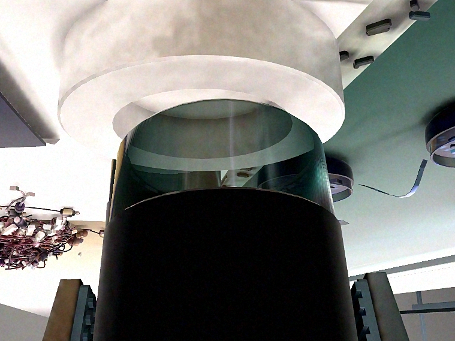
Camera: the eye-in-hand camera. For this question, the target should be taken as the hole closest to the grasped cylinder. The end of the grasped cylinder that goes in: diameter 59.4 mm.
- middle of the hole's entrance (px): (203,129)
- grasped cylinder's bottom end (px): (221,155)
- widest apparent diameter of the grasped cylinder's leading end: 195 px
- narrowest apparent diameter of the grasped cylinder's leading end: 103 px
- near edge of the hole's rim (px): (201,88)
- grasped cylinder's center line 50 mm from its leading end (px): (225,331)
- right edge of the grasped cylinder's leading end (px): (317,154)
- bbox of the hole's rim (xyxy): [112, 89, 292, 158]
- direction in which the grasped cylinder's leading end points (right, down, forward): [-0.03, -0.87, 0.49]
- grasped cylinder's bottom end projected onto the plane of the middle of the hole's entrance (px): (220,98)
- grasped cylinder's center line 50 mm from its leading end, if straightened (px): (224,335)
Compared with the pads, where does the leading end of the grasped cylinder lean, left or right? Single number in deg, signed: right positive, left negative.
0
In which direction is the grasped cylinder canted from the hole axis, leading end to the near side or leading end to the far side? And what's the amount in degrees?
far side, 12°
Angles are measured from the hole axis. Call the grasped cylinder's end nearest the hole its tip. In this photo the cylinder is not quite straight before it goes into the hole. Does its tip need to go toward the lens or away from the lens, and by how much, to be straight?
Toward the lens, 12°
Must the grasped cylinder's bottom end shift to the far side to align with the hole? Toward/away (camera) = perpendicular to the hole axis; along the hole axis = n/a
yes
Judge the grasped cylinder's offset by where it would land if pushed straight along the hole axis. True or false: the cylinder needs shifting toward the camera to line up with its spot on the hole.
False
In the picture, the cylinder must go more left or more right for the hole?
More left
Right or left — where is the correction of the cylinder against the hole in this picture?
Left
